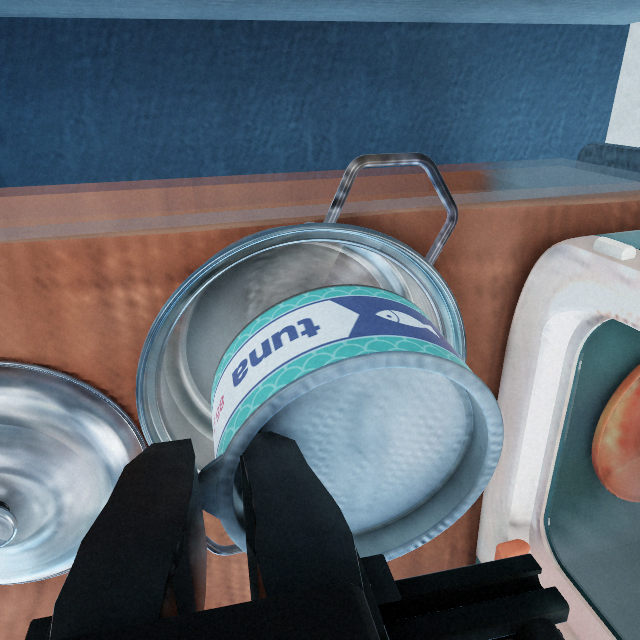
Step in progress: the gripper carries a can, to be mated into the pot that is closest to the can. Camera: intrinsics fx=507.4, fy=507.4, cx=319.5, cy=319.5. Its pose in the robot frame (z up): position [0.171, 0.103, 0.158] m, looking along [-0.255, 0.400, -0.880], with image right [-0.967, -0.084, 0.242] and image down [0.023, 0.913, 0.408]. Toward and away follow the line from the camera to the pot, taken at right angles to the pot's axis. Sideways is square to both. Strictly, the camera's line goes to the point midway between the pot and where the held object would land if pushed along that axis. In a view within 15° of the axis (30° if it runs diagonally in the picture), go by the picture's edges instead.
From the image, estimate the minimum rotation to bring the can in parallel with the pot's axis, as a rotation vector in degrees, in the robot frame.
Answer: [6, 0, 0]
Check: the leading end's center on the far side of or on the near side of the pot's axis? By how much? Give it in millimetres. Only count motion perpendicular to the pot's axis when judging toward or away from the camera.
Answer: near side, 7.0 mm
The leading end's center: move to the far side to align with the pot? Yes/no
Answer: yes
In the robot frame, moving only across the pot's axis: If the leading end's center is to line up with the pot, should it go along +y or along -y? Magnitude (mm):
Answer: +y, 8.2 mm
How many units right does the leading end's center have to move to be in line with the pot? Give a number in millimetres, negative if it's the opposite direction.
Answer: -4.5
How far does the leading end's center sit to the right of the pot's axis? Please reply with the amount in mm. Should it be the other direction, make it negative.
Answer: 4.5
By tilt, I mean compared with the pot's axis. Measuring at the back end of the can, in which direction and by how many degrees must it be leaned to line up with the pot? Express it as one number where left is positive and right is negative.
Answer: -3°
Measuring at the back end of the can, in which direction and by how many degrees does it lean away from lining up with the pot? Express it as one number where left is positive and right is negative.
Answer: +3°
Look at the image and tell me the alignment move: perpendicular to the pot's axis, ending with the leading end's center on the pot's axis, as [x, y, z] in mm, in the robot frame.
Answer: [1.0, 8.2, 0.0]
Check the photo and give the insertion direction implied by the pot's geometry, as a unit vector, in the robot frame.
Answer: [0.00, 0.00, -1.00]
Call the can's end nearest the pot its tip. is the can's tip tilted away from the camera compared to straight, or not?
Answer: no
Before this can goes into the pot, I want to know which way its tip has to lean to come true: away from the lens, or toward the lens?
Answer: Away from the lens
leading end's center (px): (331, 389)
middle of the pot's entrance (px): (314, 389)
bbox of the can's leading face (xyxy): [210, 281, 442, 476]
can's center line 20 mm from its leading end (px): (352, 440)
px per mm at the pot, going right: 3.3
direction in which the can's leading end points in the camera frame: [-0.23, -0.49, 0.84]
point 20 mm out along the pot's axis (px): (331, 429)
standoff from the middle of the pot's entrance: 13.4 mm
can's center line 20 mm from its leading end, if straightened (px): (353, 434)
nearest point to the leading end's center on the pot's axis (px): (325, 415)
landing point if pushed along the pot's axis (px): (319, 365)
